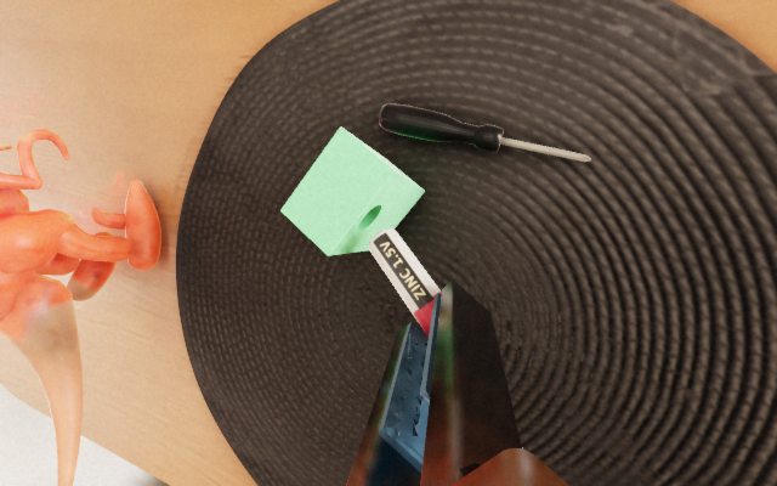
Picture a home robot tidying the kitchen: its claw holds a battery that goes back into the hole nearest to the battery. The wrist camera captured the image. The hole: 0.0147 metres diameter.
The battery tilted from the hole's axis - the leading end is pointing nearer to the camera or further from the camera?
Further
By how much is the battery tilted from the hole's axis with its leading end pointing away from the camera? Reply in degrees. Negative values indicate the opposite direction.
+15
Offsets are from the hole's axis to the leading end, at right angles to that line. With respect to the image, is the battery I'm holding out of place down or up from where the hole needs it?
down
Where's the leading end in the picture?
(381, 238)
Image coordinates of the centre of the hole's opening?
(369, 218)
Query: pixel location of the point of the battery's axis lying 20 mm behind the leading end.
(406, 274)
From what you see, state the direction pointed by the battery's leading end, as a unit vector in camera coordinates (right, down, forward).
[-0.52, -0.73, 0.44]
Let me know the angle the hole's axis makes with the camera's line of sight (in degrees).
73
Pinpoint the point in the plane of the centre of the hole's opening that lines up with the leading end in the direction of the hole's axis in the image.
(364, 222)
